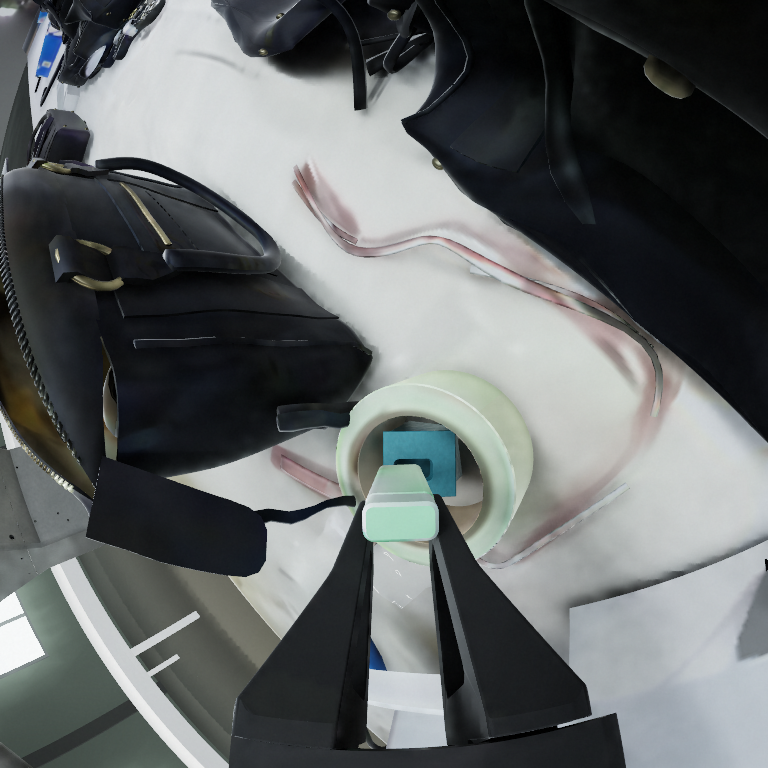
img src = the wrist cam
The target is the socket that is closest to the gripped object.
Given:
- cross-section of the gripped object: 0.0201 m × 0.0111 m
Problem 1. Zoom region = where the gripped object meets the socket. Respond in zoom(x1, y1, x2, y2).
zoom(330, 420, 440, 530)
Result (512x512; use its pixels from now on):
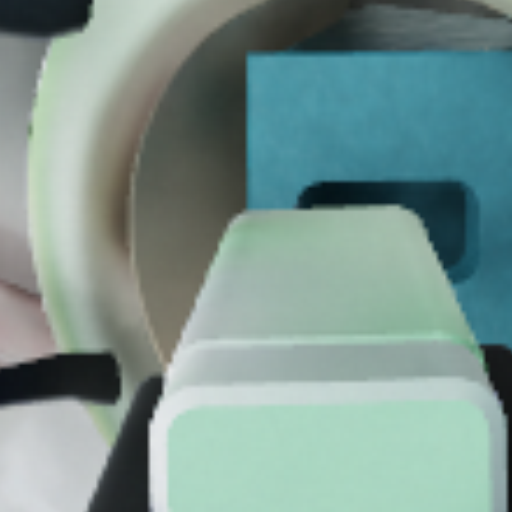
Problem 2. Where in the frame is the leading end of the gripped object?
[325, 261]
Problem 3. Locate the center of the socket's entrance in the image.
[387, 233]
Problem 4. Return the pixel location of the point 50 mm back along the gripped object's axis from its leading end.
[326, 354]
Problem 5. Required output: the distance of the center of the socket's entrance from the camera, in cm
20.8 cm
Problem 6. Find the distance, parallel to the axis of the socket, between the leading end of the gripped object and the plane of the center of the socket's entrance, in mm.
Can't tell exactly from nearly end-on: about 14 to 35 mm. A side view would help.
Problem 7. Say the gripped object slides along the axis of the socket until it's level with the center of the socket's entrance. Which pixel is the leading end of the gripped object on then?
[326, 247]
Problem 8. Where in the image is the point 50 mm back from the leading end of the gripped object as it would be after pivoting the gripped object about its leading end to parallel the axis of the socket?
[319, 309]
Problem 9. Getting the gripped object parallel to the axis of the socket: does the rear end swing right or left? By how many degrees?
Left, 0.6°
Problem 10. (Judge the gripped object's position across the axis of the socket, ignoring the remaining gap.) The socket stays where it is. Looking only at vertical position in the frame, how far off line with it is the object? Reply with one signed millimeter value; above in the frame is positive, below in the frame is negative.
-1.6 mm
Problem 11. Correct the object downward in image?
No
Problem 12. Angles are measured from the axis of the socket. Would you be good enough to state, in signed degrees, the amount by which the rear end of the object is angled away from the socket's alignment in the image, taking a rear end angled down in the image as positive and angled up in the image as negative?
+3.9°
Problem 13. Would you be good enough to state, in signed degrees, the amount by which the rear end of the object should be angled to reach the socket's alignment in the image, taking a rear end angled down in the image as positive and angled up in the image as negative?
-3.9°
